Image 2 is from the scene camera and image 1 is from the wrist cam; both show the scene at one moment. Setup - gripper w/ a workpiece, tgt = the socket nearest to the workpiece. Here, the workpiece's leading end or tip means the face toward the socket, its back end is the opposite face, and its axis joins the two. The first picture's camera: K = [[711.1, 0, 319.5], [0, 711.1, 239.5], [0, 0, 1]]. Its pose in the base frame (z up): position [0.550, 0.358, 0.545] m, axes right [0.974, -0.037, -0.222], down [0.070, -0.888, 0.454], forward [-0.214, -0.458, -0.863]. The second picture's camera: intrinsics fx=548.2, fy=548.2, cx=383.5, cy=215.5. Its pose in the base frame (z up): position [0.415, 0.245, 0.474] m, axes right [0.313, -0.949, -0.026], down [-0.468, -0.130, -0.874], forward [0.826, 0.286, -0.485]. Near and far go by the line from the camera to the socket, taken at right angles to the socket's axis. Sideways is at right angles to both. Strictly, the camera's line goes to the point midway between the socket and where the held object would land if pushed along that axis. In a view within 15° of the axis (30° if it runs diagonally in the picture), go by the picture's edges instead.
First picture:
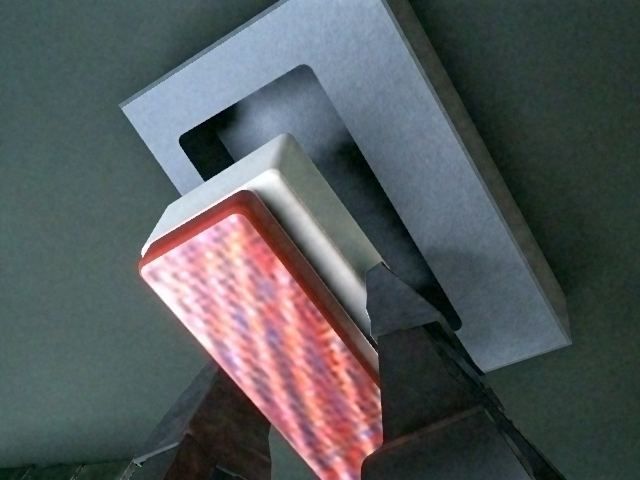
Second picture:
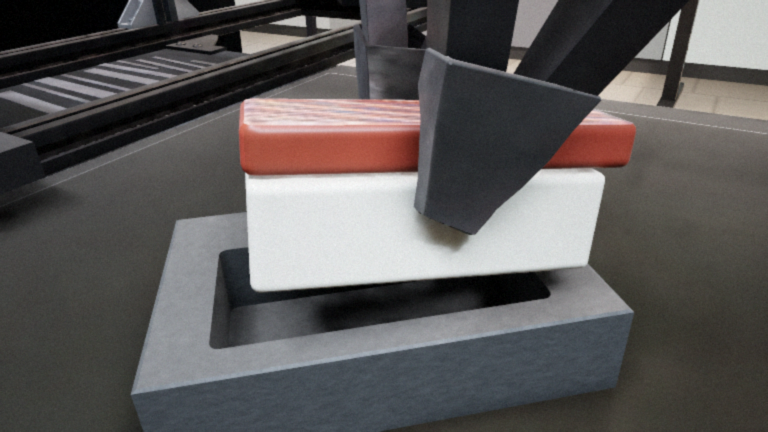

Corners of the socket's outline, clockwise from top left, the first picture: (175, 138), (306, 60), (465, 327), (335, 374)
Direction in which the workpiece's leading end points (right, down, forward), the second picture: [-0.05, 0.92, 0.38]
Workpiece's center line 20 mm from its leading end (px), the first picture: (308, 338)

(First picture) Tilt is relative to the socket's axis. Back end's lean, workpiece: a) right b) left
a

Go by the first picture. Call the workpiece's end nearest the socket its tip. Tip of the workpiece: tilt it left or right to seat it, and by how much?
Right by 8°
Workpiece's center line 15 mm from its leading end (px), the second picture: (414, 181)
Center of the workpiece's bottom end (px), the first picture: (317, 285)
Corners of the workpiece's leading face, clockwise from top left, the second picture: (247, 223), (516, 210), (590, 270), (250, 296)

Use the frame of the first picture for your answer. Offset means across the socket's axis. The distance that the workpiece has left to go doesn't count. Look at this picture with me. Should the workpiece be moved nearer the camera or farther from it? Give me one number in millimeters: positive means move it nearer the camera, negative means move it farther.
+7.8 mm

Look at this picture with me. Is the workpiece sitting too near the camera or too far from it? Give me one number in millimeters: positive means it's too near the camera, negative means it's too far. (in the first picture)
-7.8 mm
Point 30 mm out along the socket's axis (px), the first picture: (289, 302)
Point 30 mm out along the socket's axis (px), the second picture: (368, 153)
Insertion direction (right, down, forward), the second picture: [0.03, 0.87, 0.49]

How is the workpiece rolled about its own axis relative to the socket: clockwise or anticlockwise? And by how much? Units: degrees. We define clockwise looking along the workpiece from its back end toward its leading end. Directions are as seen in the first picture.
2° anticlockwise

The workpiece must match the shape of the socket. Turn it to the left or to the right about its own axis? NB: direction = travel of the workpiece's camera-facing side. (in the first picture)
Right
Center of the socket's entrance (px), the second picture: (373, 272)
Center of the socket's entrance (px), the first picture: (322, 234)
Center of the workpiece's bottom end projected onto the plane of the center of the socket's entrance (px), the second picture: (409, 277)
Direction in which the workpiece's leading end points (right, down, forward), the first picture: [0.08, -0.49, 0.87]
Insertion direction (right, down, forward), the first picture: [0.22, -0.45, 0.86]
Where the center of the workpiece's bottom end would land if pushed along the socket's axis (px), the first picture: (325, 266)
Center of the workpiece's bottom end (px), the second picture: (409, 245)

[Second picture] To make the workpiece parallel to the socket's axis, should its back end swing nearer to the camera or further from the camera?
Nearer

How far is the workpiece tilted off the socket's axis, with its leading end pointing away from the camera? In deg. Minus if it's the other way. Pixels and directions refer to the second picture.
-7

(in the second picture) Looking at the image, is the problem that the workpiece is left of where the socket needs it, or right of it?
It's right of it.

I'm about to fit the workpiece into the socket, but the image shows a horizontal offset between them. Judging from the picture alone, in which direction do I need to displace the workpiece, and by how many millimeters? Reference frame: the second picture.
Left, 8.3 mm.
